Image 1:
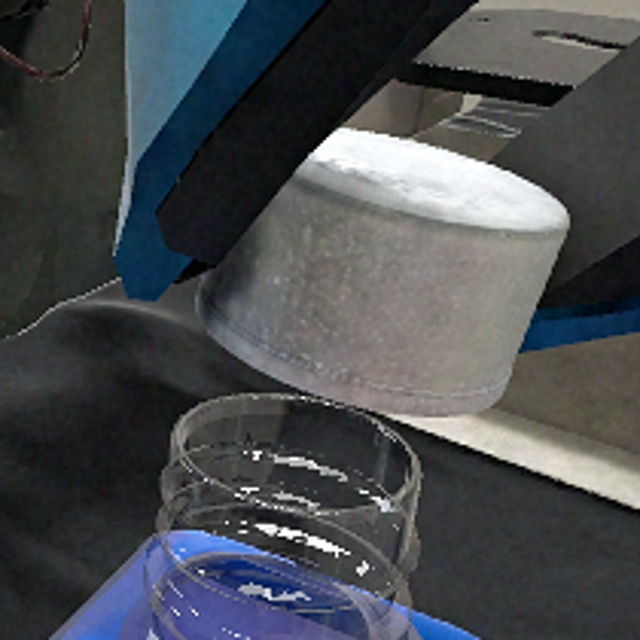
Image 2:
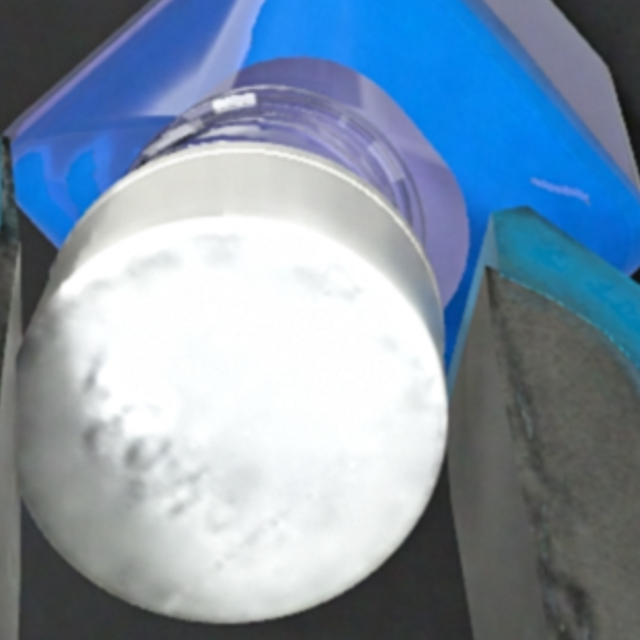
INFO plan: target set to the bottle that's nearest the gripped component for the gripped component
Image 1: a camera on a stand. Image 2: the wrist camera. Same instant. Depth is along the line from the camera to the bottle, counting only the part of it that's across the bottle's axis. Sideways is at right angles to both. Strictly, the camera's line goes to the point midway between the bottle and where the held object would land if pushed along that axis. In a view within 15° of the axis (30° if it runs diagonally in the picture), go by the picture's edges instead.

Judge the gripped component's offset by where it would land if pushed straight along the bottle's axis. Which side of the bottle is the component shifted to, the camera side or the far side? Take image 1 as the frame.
The far side, 2.0 mm.
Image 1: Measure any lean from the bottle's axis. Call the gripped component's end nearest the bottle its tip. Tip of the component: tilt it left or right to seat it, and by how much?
Right by 7°
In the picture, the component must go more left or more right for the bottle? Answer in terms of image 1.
More left
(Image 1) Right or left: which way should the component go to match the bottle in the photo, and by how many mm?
Left, 3.7 mm
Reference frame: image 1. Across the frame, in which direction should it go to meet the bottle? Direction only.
left
